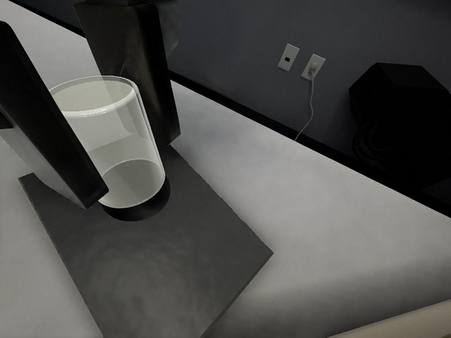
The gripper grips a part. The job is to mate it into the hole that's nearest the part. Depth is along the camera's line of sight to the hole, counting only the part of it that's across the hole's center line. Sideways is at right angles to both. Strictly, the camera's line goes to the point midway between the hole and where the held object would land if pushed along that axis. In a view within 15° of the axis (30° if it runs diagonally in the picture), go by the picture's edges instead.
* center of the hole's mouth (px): [136, 190]
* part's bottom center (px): [131, 180]
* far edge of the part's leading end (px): [127, 159]
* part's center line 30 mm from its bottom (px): [95, 103]
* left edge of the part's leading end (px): [94, 191]
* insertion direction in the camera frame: [-0.23, 0.59, 0.77]
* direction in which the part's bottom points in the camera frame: [-0.03, 0.70, 0.71]
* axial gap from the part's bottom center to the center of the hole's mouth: 4.8 mm
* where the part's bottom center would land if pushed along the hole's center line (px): [132, 187]
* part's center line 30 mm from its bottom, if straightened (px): [115, 114]
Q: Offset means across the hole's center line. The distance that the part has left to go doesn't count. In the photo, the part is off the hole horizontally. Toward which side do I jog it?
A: The right side
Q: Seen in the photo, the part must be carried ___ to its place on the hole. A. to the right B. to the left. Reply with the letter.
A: A
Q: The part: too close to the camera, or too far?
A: Too far
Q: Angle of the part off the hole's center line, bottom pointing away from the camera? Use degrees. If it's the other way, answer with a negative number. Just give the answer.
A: -11.5
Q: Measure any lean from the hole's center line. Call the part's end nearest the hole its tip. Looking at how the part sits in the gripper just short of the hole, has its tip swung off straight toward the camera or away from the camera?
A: Its tip has swung 11.5° toward the camera.
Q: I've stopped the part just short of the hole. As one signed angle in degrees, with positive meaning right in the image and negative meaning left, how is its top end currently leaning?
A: -7.7°
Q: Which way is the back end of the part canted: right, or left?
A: It's canted left.
